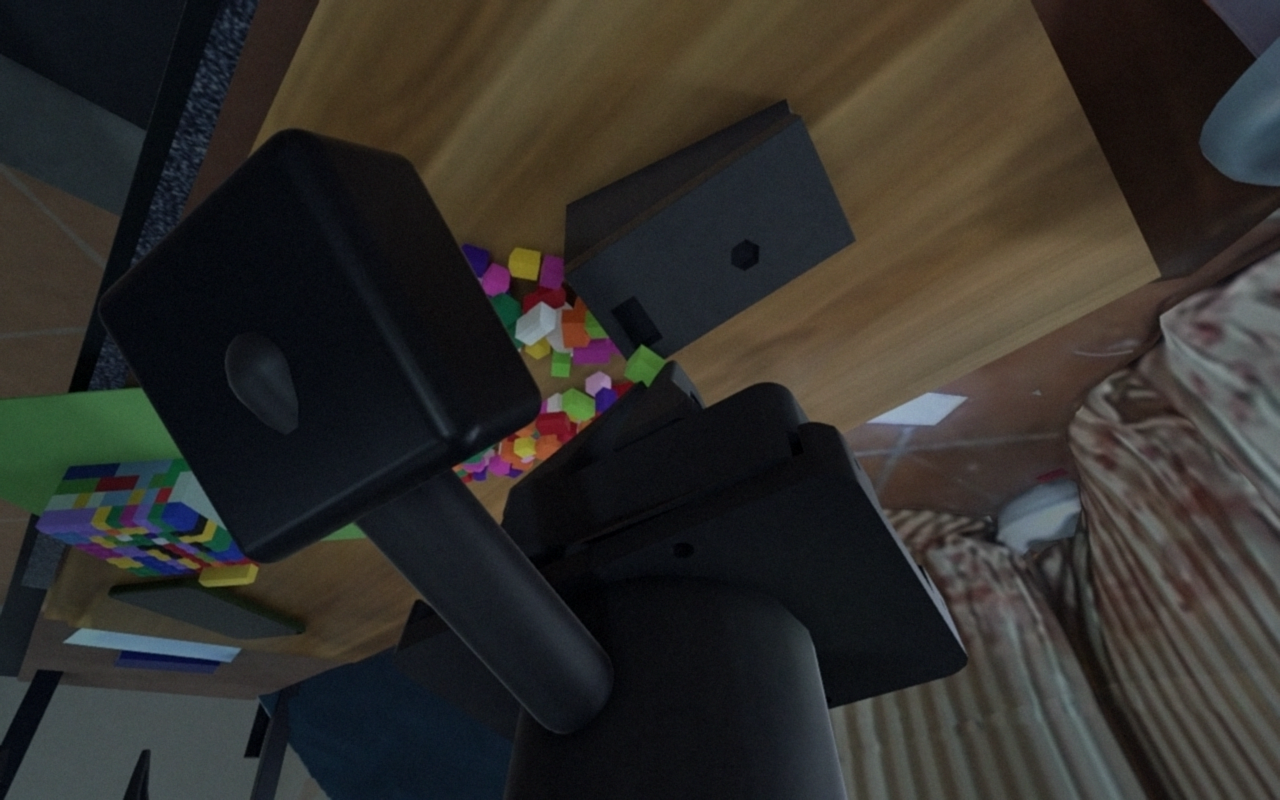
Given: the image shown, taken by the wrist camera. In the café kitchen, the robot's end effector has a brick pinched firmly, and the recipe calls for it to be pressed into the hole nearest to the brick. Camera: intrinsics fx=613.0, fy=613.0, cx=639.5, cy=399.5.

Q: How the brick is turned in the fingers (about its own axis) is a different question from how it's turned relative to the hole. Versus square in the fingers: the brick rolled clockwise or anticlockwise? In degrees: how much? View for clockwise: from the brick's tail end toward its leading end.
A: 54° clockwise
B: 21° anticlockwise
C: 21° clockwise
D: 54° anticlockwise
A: B
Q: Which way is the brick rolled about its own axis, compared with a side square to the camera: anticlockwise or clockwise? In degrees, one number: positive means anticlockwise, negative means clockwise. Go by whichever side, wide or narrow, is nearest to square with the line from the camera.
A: -27
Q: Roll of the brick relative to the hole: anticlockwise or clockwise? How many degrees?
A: Anticlockwise, 22°
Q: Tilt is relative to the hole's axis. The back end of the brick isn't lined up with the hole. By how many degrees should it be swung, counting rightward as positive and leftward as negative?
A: +13°
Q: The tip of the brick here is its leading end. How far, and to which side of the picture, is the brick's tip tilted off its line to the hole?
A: 13° to the right
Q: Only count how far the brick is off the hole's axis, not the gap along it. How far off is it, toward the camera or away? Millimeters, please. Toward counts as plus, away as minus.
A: -10.1 mm
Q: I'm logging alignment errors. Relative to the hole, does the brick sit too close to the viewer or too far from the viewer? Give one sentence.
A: It sits too far from the viewer.
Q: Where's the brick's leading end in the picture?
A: [654, 366]
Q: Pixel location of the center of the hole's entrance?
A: [635, 325]
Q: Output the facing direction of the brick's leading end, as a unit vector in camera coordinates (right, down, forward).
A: [0.11, -0.54, 0.83]
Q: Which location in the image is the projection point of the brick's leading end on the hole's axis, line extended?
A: [640, 341]
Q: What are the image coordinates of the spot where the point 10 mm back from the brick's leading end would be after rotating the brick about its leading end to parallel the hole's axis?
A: [658, 380]
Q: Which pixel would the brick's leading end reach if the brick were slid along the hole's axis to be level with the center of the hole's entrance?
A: [649, 349]
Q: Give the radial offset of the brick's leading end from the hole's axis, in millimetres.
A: 10.4 mm
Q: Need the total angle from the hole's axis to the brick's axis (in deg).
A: 13°
